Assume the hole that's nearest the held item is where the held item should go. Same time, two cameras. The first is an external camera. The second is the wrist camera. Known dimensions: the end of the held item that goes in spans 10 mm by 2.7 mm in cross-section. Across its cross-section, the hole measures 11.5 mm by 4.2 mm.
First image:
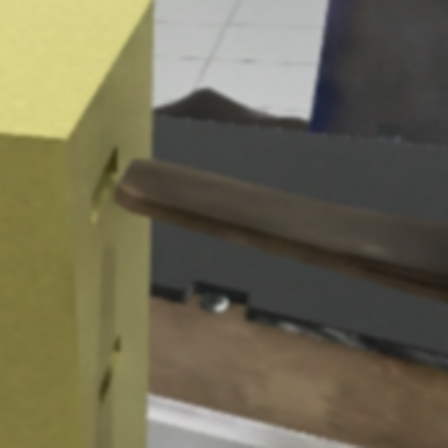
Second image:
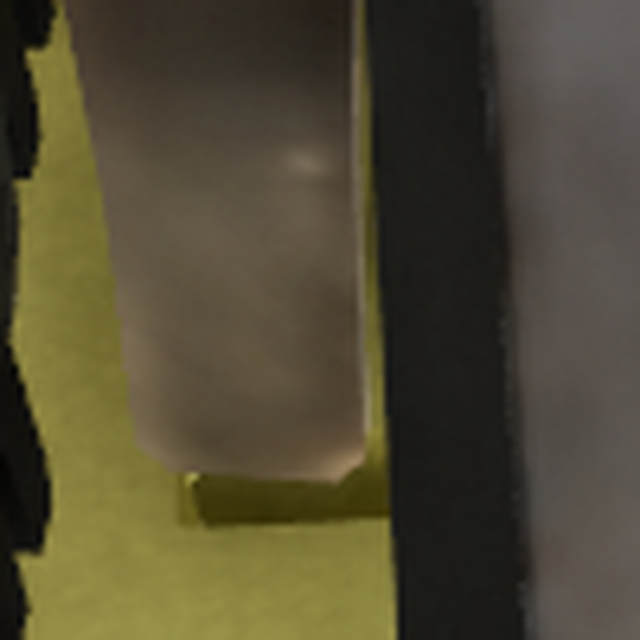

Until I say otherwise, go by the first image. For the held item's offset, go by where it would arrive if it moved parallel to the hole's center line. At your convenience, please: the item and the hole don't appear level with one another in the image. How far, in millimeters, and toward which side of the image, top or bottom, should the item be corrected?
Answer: Toward the bottom, 0.7 mm
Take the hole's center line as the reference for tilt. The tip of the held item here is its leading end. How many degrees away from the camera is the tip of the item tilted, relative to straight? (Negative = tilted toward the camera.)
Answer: -2°
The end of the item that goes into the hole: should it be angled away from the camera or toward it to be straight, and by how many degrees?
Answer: Away from the camera, 2°
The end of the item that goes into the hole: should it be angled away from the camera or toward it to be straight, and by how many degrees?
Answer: Away from the camera, 2°
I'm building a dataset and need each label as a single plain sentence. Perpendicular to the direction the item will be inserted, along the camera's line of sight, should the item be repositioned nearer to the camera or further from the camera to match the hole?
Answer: It should be repositioned nearer to the camera.
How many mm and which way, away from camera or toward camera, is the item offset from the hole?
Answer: 2.1 mm away from the camera.
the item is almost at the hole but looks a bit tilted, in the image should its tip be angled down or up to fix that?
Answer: its tip should be angled down.
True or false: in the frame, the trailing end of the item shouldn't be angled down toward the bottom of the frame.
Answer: True
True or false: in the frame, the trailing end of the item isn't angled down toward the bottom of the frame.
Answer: False
